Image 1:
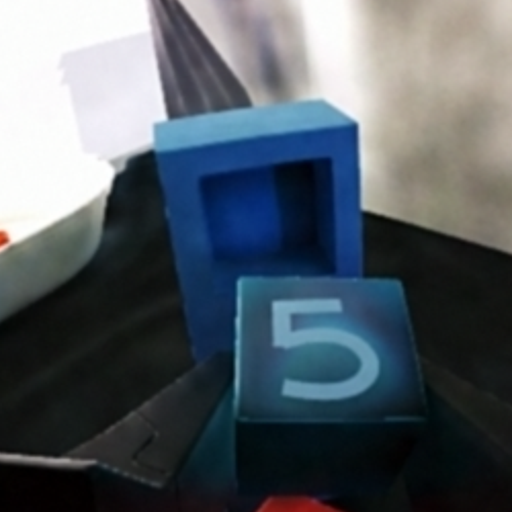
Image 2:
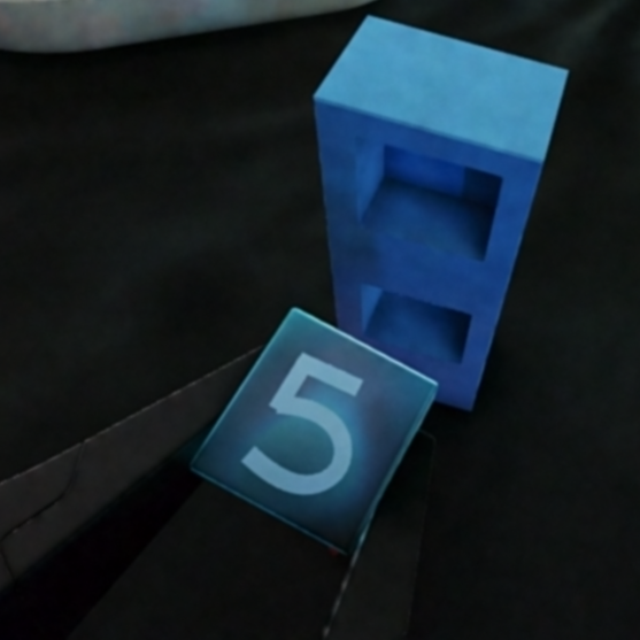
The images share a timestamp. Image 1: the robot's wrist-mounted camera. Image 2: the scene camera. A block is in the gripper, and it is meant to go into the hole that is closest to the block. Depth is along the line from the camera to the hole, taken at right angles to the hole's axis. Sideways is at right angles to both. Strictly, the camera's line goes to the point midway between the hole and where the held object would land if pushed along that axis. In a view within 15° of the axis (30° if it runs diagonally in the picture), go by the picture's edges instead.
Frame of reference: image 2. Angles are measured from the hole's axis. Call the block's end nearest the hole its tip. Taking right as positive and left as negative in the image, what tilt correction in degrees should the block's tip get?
-8.1°

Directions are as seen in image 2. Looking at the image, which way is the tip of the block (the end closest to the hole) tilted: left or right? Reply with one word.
right

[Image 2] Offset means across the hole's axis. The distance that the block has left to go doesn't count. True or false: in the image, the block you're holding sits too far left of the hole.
False

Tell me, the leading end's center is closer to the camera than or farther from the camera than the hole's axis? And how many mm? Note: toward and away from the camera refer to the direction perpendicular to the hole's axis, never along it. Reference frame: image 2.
farther, 6.5 mm

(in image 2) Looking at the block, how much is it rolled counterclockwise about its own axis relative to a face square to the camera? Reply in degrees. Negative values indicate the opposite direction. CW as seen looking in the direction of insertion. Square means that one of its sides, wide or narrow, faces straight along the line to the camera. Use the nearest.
7.1

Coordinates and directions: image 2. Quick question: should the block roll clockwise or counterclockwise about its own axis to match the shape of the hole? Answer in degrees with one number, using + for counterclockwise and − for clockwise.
5.1

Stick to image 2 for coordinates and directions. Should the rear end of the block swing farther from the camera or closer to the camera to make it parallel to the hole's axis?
closer

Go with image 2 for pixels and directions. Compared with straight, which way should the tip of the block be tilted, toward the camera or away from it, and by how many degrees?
Away from the camera, 18.1°

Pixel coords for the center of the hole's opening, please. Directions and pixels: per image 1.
(271, 227)

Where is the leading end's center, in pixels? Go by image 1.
(313, 328)

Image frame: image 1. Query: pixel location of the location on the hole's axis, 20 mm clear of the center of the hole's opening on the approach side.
(290, 263)

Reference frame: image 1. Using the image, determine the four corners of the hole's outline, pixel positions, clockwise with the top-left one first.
(197, 176), (331, 156), (336, 273), (215, 294)

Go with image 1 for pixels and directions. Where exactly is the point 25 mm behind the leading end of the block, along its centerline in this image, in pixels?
(321, 439)

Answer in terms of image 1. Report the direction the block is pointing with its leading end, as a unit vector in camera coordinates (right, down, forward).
[0.03, -0.77, 0.63]

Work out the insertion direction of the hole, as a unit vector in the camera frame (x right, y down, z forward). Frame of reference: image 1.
[-0.13, -0.55, 0.83]

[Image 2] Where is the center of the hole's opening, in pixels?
(424, 204)

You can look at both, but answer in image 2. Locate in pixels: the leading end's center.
(370, 356)

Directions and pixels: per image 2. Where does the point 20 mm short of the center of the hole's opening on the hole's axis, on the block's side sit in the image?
(394, 274)

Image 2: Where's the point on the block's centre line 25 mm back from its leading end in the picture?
(299, 479)

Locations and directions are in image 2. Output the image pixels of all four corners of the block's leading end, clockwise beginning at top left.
(292, 305), (439, 383), (434, 398), (315, 334)

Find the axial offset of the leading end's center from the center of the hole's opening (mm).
35.5 mm

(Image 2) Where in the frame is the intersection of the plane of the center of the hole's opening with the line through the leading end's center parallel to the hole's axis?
(425, 222)

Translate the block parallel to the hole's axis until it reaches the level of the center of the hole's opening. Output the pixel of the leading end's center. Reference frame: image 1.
(276, 251)

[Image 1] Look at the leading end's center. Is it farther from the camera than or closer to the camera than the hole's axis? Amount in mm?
farther, 6.6 mm

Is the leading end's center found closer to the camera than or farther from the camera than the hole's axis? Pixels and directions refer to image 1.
farther
